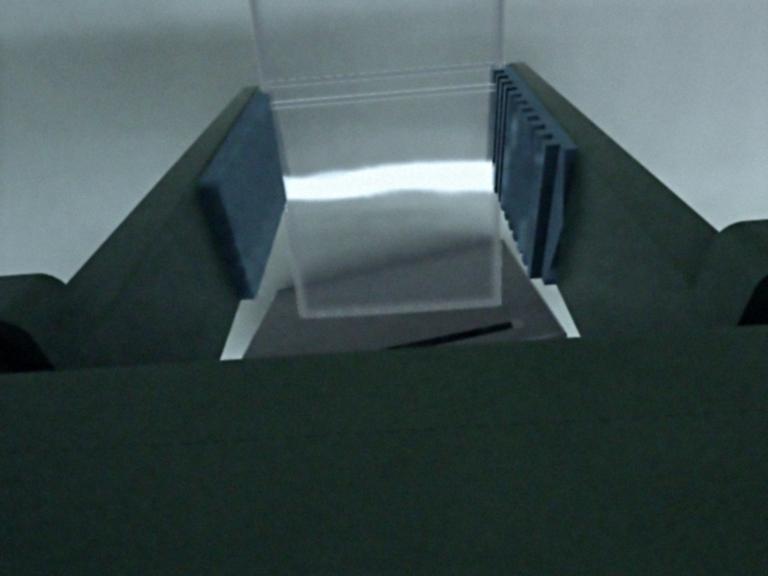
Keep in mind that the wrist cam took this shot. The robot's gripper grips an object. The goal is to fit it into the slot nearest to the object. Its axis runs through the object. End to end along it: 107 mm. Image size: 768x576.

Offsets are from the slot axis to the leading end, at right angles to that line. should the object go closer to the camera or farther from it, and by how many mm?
closer to the camera, 6.6 mm
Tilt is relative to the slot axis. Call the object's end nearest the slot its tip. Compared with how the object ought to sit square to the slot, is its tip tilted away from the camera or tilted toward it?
Away from the camera
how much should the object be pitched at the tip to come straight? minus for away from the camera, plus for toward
+2°
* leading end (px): (399, 312)
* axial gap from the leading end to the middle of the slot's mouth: 6.8 mm
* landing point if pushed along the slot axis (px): (405, 334)
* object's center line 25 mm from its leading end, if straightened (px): (374, 219)
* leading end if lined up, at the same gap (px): (400, 324)
